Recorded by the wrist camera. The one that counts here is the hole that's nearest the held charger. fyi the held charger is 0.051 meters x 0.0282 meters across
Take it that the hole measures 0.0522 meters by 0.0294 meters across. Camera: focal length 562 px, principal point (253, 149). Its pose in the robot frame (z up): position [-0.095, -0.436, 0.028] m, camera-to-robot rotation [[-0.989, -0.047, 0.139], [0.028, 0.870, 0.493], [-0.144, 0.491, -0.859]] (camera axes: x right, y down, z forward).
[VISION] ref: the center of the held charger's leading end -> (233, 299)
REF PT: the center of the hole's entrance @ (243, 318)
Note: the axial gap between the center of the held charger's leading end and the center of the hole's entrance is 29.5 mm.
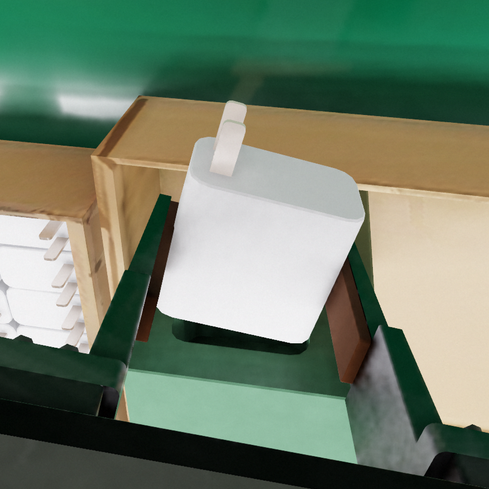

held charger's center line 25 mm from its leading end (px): (255, 241)
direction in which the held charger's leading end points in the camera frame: [-0.28, 0.84, 0.46]
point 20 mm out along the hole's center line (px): (243, 279)
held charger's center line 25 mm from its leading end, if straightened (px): (233, 240)
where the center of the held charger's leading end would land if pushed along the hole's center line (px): (233, 360)
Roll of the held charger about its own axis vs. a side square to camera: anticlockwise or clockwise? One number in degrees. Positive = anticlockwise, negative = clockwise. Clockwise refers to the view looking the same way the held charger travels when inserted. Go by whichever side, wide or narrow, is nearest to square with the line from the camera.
12
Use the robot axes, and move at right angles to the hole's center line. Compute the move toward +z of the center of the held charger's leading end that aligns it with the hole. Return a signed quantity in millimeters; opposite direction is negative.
-20.3
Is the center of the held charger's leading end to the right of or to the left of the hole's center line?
left
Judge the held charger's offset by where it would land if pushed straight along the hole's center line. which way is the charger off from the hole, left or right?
left
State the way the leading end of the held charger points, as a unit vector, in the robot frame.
[0.30, 0.95, 0.06]
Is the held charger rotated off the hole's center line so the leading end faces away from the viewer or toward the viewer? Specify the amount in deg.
1 degree toward
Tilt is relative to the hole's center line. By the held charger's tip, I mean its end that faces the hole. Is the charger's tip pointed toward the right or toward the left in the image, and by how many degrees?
Toward the left, 15°
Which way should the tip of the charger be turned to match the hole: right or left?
Right
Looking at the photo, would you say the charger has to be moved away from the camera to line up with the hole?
Yes
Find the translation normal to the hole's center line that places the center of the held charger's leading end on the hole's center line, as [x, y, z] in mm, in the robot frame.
[0.0, 0.0, -20.3]
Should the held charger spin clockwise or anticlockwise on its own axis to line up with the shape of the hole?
clockwise
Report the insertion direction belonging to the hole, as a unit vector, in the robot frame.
[0.05, 1.00, 0.00]
